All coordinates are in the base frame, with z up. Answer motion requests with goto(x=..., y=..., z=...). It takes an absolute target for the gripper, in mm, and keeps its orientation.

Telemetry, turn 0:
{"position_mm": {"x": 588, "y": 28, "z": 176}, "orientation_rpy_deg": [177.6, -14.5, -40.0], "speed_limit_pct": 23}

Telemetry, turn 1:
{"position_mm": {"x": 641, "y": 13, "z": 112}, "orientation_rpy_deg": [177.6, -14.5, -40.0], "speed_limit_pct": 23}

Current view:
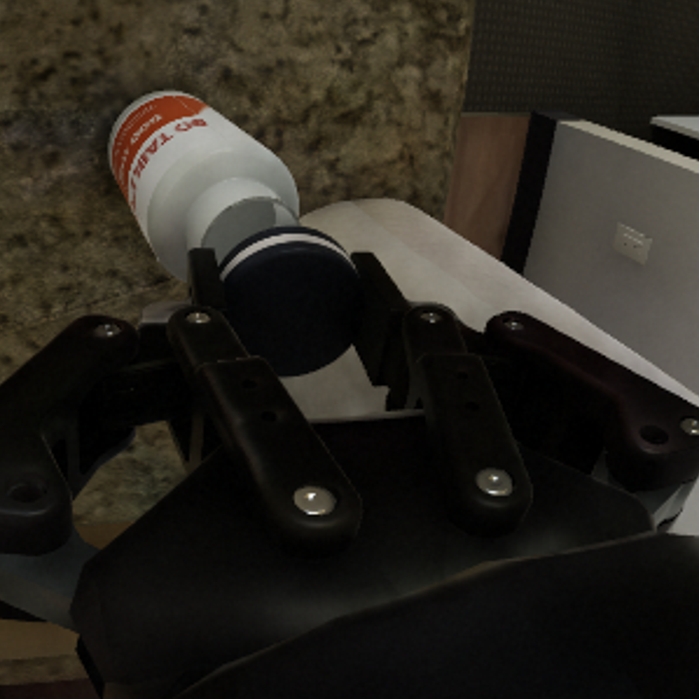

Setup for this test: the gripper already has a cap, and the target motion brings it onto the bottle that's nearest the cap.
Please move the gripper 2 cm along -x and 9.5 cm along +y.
goto(x=621, y=108, z=112)
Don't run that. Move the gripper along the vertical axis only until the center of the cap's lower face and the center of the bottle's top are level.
goto(x=641, y=13, z=98)
